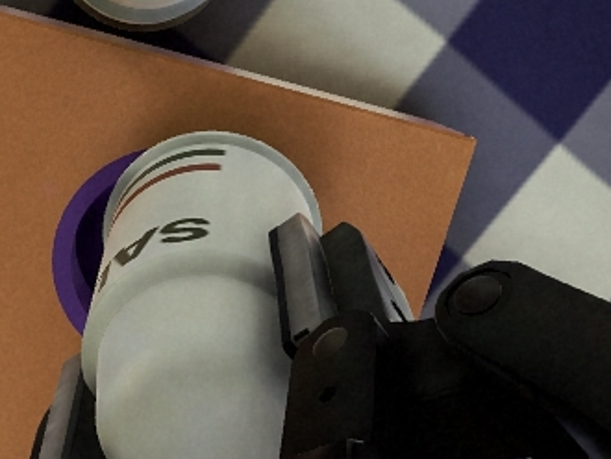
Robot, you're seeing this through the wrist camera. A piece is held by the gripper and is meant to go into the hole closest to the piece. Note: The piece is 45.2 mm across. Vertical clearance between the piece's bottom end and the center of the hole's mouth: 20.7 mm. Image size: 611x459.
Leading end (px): x=213, y=233
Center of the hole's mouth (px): x=171, y=263
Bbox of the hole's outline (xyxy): [71, 164, 270, 356]
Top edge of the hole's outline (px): x=170, y=164
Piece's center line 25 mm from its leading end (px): x=209, y=287
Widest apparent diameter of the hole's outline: 200 px
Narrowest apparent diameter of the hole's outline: 190 px
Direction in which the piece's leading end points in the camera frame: [0.00, -0.40, 0.92]
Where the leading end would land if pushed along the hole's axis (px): x=205, y=210
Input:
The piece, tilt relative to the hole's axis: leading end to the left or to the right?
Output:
Right
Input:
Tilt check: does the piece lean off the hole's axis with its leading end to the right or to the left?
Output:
Right
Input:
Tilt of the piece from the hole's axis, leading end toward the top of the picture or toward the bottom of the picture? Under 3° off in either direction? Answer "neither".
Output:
Up
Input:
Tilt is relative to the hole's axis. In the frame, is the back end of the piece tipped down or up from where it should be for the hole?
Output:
down
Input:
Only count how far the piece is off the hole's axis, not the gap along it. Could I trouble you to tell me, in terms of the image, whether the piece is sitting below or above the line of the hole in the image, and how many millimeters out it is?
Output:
Above, 12.2 mm
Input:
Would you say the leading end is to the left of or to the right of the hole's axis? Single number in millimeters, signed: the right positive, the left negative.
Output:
7.9
